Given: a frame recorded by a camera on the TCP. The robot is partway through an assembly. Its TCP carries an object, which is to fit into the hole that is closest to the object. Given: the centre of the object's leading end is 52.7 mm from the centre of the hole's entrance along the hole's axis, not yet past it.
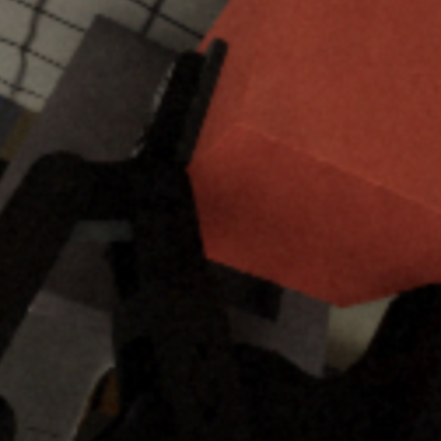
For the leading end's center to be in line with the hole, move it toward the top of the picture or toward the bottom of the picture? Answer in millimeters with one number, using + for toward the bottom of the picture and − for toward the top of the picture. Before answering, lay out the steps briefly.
Leading end at [264, 167], hole at [218, 203]
Gap along the axis ≈ 52.7 mm
Pushed straight in, it lands at [207, 213]
Its miss has a component of 11.8 px toward the bottom of the picture
Scale that way ≈ 2.39 px/mm
Offset = 11.8 / 2.39 = 4.9 mm
So: -4.9

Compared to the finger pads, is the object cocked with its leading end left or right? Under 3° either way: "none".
none

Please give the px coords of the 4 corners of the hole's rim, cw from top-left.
[166, 98], [305, 160], [276, 323], [101, 259]

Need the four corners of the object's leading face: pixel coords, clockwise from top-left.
[197, 46], [358, 121], [343, 310], [131, 233]

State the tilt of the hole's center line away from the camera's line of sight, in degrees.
28

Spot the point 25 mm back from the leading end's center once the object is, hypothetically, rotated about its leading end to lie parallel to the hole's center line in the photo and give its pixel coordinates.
[302, 137]
